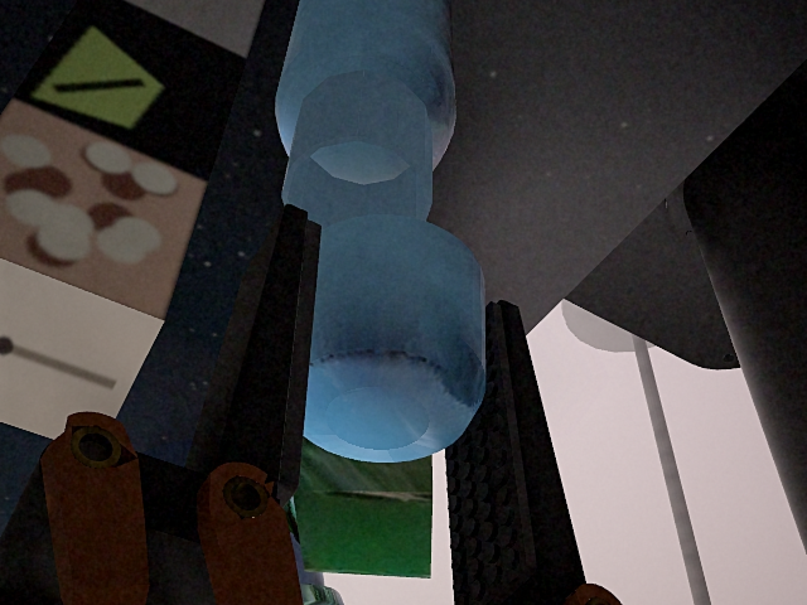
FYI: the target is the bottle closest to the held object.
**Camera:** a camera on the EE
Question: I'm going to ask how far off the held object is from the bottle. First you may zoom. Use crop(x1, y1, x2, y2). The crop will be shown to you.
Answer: crop(180, 130, 600, 550)
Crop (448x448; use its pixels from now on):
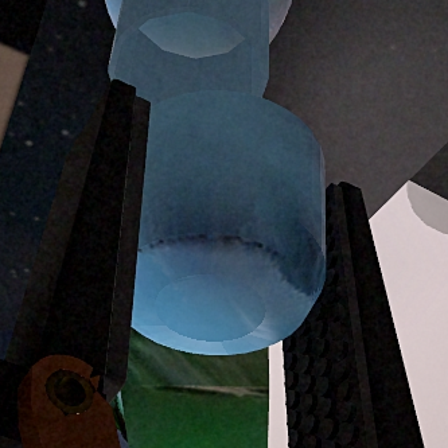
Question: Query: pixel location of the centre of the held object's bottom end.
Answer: (221, 169)
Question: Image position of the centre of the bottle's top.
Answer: (188, 76)
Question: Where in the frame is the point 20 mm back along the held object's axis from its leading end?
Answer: (214, 251)
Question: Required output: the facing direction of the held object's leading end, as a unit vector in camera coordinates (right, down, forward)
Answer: [0.04, -0.72, 0.69]
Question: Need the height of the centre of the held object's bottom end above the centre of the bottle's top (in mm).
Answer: 26.5
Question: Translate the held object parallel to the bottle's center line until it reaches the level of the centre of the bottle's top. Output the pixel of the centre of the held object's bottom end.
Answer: (225, 86)
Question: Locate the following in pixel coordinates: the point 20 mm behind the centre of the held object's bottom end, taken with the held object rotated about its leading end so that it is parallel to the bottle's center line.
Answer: (217, 244)
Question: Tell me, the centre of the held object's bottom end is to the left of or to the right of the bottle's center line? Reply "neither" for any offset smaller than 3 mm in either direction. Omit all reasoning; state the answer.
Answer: right
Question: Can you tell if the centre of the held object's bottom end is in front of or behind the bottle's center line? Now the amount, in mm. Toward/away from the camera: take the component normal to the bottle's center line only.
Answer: 1.9 mm behind
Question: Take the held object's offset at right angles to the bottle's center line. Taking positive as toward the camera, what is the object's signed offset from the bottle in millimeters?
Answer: -1.9 mm
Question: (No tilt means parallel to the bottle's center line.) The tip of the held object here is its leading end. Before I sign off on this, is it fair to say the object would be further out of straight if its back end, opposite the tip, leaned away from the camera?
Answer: Yes
